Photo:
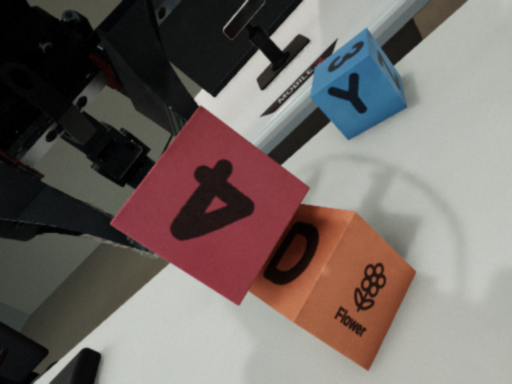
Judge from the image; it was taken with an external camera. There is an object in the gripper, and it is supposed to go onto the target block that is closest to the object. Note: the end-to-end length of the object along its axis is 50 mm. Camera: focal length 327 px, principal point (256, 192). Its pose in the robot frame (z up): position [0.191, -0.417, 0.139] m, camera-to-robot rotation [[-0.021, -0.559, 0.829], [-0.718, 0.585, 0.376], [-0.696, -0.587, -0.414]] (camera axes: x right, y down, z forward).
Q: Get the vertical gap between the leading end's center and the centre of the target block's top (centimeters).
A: 1.68
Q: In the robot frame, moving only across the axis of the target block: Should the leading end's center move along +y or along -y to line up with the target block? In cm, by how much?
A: 0.48 cm -y
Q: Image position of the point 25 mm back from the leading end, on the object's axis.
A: (208, 208)
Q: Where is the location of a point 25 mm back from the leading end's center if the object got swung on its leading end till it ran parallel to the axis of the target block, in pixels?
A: (212, 208)
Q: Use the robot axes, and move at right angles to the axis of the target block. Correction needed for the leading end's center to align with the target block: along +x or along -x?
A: +x
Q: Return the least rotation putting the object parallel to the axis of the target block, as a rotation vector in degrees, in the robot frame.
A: [10, -11, 0]
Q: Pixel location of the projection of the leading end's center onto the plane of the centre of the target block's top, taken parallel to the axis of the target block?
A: (282, 260)
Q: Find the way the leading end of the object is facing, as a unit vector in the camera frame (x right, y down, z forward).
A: [0.80, 0.58, 0.18]
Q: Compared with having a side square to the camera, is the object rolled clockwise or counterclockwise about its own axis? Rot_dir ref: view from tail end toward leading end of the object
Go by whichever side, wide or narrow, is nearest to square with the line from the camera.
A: counterclockwise
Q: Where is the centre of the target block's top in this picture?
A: (289, 250)
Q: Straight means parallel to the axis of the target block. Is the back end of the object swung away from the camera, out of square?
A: Yes
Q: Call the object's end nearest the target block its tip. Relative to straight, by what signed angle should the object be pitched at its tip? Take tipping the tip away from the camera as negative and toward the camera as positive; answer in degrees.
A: -14°
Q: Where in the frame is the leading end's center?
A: (256, 241)
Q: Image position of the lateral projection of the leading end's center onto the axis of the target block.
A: (264, 230)
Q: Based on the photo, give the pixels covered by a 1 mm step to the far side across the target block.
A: 1.3
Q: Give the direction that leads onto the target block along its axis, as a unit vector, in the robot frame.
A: [0.00, 0.00, -1.00]
